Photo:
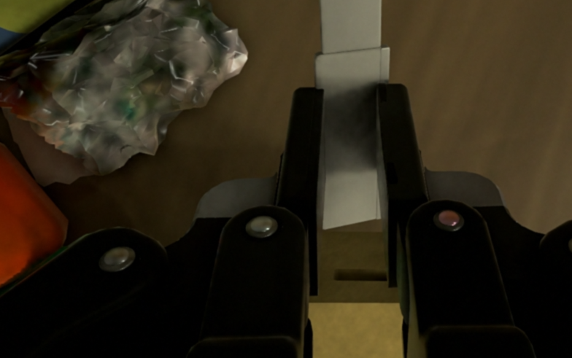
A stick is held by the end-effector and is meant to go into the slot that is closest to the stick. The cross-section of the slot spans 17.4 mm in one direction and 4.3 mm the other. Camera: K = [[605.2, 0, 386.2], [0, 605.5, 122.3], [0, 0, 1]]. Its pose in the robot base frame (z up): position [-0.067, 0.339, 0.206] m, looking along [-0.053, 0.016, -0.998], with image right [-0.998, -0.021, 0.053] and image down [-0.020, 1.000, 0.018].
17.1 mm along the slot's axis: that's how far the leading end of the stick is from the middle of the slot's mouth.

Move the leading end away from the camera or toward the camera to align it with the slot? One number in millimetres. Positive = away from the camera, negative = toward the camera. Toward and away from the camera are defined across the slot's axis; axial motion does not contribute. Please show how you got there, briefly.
Leading end at (351, 221), slot at (368, 275)
Gap along the axis ≈ 17.1 mm
Pushed straight in, it lands at (350, 276)
Its miss has a component of 1.3 px toward the camera
Scale that way ≈ 2.87 px/mm
Offset = 1.3 / 2.87 = 0.5 mm
Final answer: 0.5

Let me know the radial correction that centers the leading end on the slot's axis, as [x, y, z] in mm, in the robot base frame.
[-4.3, -0.2, -0.3]

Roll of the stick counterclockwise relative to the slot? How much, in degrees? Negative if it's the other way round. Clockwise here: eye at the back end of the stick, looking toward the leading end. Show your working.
Across its leading end, its midline runs from (320, 228) to (382, 215)
Matched to the slot, that would run from (319, 222) to (384, 221)
So it's rolled about 17° counterclockwise
Final answer: 17

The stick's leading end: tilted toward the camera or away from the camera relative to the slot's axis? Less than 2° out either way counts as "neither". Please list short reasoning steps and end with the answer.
If it were straight, the stick would be seen about 51° from end-on
It's seen about 50° from end-on
Its back end leans 51 - 50 = 1° toward the camera, so its leading end points away from the camera
Final answer: neither

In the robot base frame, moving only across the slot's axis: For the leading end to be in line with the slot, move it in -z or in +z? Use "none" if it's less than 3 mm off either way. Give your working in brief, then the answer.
Move right ≈ 4.3 mm, along [-1.00, 0.01, 0.02]
Move away from the camera ≈ 0.5 mm, along [-0.02, -0.48, -0.88]
z: 4.3 × 0.02 + 0.5 × -0.88 = -0.4 mm
Final answer: none

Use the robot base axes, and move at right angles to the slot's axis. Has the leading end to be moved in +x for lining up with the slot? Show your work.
Move right ≈ 4.3 mm, along [-1.00, 0.01, 0.02]
Move away from the camera ≈ 0.5 mm, along [-0.02, -0.48, -0.88]
x: 4.3 × -1.0 + 0.5 × -0.02 = -4.3 mm
Final answer: no

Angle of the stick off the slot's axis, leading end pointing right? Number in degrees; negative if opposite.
1

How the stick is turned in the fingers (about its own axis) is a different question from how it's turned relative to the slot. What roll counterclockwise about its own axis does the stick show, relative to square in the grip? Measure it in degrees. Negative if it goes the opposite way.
16

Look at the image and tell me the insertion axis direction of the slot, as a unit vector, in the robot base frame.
[0.00, 0.88, -0.48]
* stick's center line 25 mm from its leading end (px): (351, 130)
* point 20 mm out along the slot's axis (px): (370, 211)
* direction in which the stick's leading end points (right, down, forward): [-0.03, 0.86, 0.51]
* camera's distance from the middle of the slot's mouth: 15.6 cm
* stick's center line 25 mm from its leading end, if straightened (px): (353, 130)
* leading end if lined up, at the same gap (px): (370, 221)
